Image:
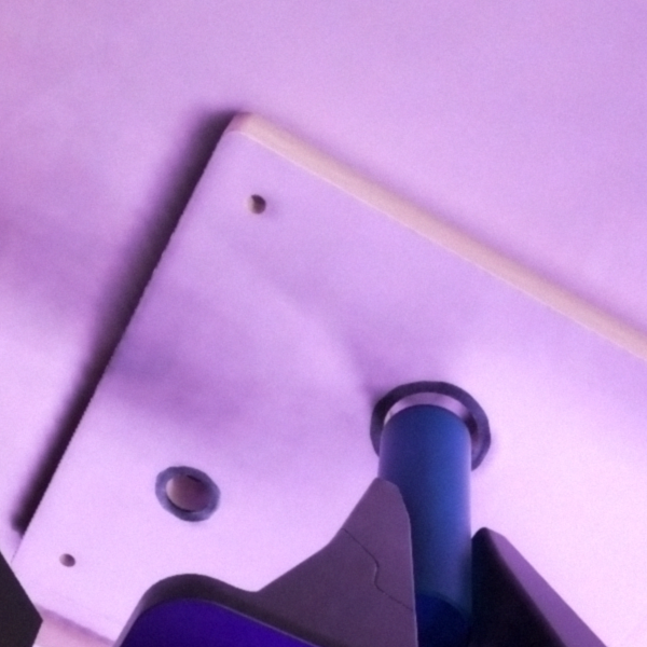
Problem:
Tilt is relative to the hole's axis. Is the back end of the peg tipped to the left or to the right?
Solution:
right

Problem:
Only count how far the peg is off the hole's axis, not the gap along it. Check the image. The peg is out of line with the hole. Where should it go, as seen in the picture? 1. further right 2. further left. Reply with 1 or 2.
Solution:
1

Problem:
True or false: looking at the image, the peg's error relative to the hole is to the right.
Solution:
False
